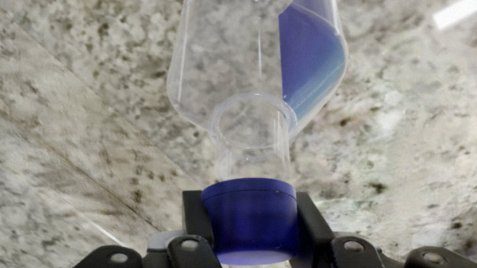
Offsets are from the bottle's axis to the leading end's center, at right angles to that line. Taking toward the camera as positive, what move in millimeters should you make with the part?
4.7 mm

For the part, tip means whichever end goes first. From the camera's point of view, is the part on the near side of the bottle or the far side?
The far side.

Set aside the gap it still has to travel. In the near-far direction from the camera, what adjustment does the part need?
Move it nearer the camera.

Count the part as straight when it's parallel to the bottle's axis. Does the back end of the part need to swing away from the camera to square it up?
No

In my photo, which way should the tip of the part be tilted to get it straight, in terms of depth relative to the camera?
Away from the camera

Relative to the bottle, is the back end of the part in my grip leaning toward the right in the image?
Yes

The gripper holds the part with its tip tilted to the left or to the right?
The tip is tilted to the left.

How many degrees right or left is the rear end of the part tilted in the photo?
3.7° right.

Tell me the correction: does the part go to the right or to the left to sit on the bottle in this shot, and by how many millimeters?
To the right, 1.3 millimeters

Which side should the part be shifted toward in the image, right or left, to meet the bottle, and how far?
Right, 1.3 mm

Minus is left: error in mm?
-1.3 mm
